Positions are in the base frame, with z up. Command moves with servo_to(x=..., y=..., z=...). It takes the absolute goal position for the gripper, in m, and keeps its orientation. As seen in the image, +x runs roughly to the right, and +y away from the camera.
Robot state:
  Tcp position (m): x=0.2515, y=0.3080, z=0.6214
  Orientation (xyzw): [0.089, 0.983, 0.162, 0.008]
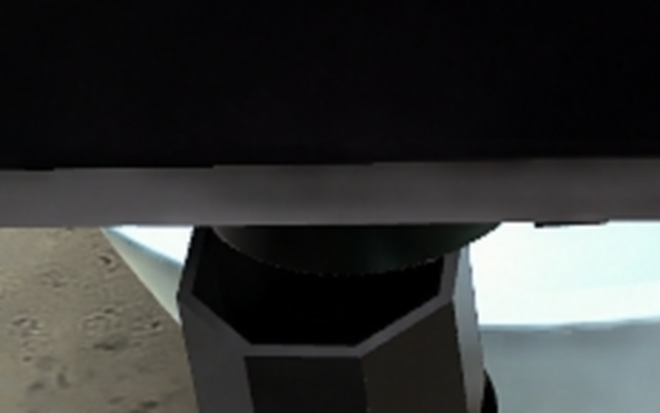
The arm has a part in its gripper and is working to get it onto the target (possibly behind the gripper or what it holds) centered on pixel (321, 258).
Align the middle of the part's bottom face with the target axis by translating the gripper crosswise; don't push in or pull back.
servo_to(x=0.2457, y=0.3003, z=0.6214)
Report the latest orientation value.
[0.089, 0.983, 0.162, 0.008]
